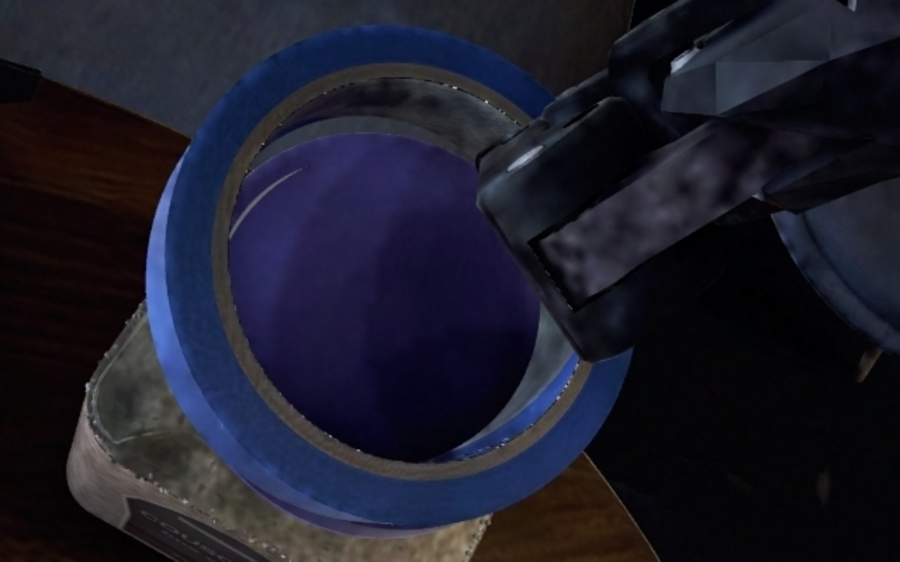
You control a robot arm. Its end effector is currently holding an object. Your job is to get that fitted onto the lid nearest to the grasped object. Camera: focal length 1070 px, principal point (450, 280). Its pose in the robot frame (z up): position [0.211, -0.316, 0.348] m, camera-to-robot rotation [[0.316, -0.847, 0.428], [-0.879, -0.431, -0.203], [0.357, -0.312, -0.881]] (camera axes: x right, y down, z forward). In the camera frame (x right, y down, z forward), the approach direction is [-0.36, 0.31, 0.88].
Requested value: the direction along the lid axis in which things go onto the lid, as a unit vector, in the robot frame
[0.00, 0.00, -1.00]
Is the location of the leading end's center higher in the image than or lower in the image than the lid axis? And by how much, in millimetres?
Higher, 2.6 mm
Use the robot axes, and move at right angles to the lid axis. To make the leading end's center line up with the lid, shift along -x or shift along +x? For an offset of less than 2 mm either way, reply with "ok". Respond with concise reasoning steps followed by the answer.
Move right ≈ 7.9 mm, along [0.34, -0.94, 0.00]
Move down in the image ≈ 2.6 mm, along [-0.94, -0.34, 0.00]
x: 7.9 × 0.34 + 2.6 × -0.94 = 0.2 mm
Final answer: ok
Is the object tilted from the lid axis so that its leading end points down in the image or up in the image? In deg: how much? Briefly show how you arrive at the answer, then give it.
Leading end at (382, 286)
20 mm back along its center line: (417, 268)
If it were straight, that would be at (413, 255)
The difference has a component of 12.2 px down in the image
At about 4.76 px/mm, that's 12.2 / 4.76 = 2.6 mm
Its tail end leans asin(2.6 / 20) = 7° that way, so its leading end points up in the image
Final answer: Up, 7 degrees
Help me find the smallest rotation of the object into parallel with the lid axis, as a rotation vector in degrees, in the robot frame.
[-5, 6, 0]
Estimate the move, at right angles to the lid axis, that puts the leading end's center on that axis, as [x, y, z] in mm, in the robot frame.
[0.3, -8.3, 0.0]
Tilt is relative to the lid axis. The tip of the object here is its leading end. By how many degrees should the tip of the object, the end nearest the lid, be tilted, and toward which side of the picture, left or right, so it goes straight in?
3° to the right
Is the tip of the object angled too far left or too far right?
Too far left
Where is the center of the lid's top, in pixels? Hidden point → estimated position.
(399, 317)
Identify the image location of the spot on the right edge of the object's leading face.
(583, 313)
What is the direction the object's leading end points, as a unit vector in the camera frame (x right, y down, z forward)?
[-0.40, 0.18, 0.90]
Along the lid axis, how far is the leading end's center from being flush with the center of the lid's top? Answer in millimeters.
12.0 mm
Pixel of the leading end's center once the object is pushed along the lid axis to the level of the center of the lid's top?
(366, 303)
